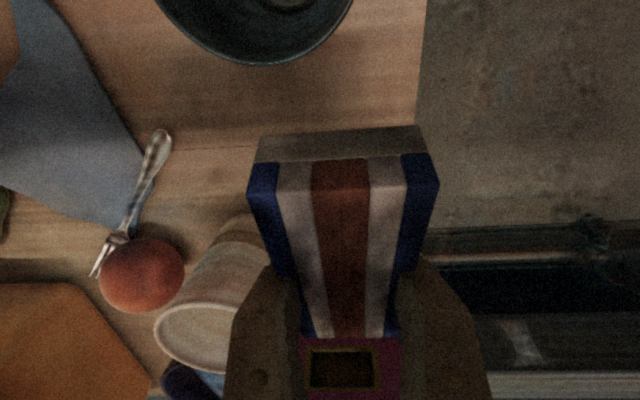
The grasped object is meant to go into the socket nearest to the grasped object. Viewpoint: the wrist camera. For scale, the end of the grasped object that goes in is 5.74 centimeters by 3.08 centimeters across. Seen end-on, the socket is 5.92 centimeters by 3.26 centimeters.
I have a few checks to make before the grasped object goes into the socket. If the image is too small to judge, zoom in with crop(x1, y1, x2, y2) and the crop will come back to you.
crop(190, 50, 540, 400)
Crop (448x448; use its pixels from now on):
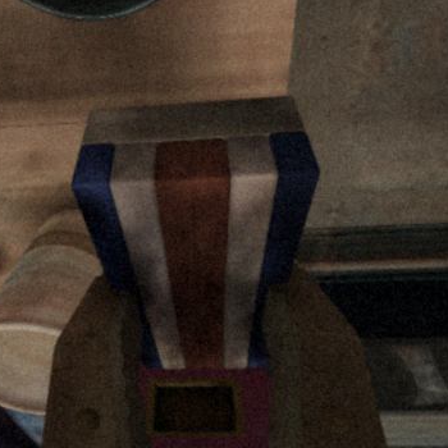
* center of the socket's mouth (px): (193, 406)
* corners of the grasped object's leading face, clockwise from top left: (147, 308), (257, 305), (267, 368), (143, 370)
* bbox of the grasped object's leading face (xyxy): [143, 305, 267, 370]
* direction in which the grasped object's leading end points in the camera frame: [0.09, 0.68, 0.73]
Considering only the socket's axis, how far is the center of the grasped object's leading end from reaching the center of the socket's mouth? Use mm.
Can't tell exactly from nearly end-on: about 104 to 137 mm. A side view would settle it.
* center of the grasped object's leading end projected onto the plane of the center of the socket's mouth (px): (208, 408)
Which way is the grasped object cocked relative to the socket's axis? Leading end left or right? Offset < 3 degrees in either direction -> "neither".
neither
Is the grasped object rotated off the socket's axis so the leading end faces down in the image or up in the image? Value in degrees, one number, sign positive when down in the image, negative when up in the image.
0
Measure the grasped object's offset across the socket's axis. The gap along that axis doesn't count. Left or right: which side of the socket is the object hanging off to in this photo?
right
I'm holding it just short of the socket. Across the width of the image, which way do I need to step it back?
To the left.
